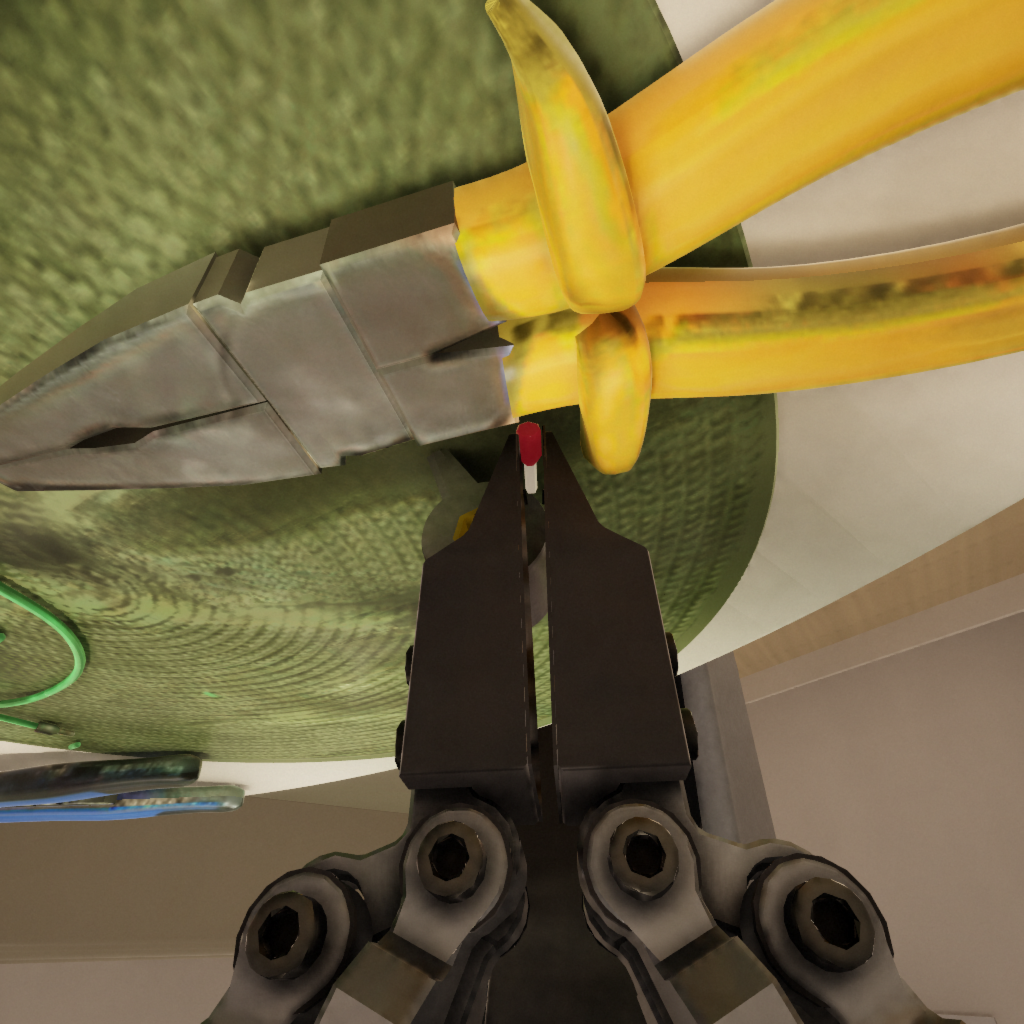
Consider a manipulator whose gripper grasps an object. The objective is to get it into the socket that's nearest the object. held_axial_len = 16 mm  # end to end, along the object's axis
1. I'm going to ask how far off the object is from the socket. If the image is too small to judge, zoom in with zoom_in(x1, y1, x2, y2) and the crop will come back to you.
zoom_in(410, 350, 650, 590)
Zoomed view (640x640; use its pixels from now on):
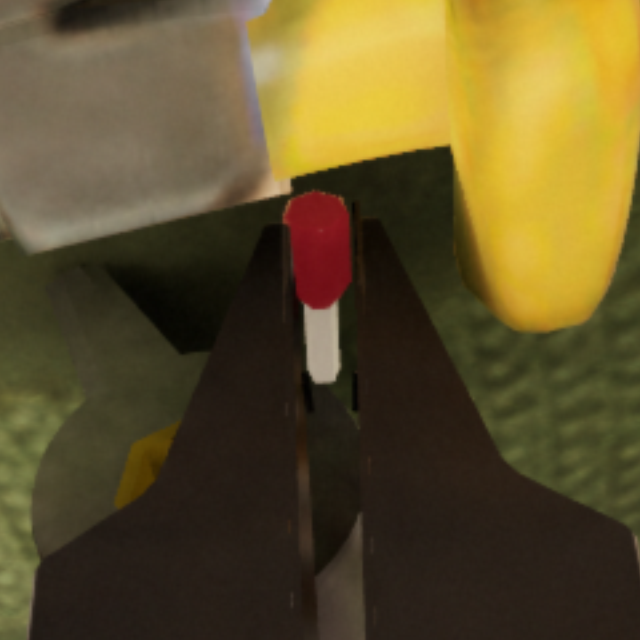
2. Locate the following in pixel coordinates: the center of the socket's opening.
x=197, y=480
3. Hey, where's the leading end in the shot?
x=323, y=375
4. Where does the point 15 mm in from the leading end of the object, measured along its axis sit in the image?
x=314, y=216
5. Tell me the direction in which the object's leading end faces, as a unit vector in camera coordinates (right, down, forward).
[0.06, 0.65, 0.75]
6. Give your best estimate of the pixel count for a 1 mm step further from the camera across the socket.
11.4
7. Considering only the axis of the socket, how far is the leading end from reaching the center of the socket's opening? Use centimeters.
0.14 cm
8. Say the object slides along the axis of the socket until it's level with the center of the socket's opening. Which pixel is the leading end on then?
x=325, y=388
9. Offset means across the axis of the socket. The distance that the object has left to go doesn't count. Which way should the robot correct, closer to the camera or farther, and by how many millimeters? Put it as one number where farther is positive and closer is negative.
-5.6 mm
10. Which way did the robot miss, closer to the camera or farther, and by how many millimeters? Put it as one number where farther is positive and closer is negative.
+5.6 mm
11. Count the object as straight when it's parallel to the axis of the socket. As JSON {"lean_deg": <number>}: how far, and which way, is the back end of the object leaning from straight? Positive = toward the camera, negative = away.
{"lean_deg": -3}
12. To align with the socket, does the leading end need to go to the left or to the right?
Left
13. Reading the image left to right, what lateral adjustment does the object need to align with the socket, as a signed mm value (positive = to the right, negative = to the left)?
-10.4 mm
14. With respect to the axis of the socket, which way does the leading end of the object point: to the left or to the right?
Left
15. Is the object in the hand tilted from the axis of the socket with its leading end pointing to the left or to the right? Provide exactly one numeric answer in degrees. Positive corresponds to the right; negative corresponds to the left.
-5
